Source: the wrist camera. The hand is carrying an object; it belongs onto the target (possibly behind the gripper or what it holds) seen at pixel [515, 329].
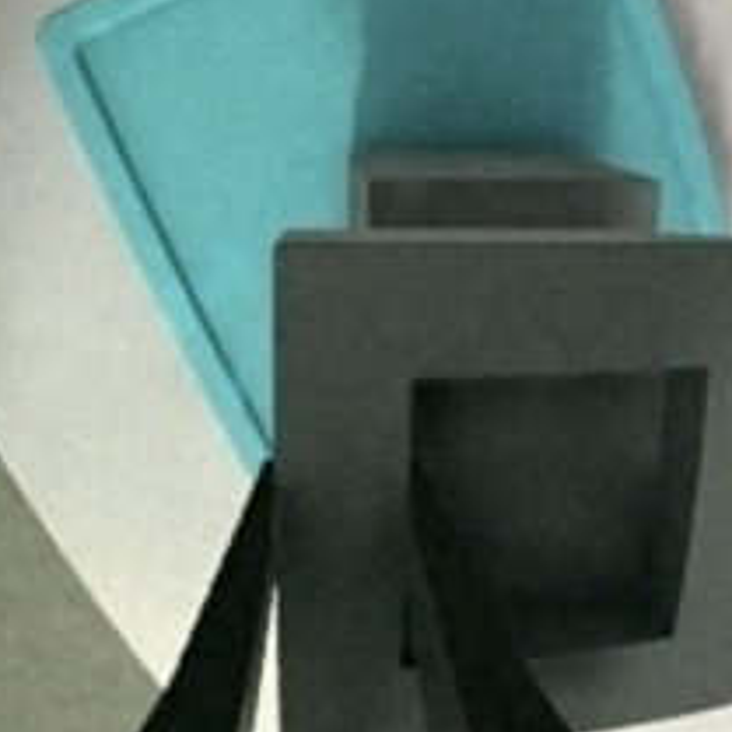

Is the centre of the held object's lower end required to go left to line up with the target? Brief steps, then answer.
Leading end at (459, 405), target at (515, 329)
Gap along the axis ≈ 34.5 mm
Pushed straight on, it lands at (436, 357)
Its miss has a component of 77.7 px left
Scale that way ≈ 3.24 px/mm
Offset = 77.7 / 3.24 = 24.0 mm
Final answer: No
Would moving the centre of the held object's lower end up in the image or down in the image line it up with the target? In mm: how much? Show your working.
Leading end at (459, 405), target at (515, 329)
Gap along the axis ≈ 34.5 mm
Pushed straight on, it lands at (436, 357)
Its miss has a component of 26.3 px down in the image
Scale that way ≈ 3.15 px/mm
Offset = 26.3 / 3.15 = 8.3 mm
Final answer: 8.3 mm up
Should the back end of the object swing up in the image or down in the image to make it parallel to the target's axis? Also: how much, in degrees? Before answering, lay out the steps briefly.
Leading end at (459, 405)
50 mm back along its center line: (511, 467)
If it were straight, that would be at (508, 507)
The difference has a component of 38.5 px up in the image
At about 4.35 px/mm, that's 38.5 / 4.35 = 8.9 mm
Its back end leans asin(8.9 / 50) = 10° that way, so its leading end points down in the image
Final answer: 10° down
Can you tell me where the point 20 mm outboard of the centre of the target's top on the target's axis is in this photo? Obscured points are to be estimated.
(535, 352)
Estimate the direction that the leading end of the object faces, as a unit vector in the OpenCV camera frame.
[-0.02, -0.03, 1.00]
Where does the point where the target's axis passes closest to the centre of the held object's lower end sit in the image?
(551, 371)
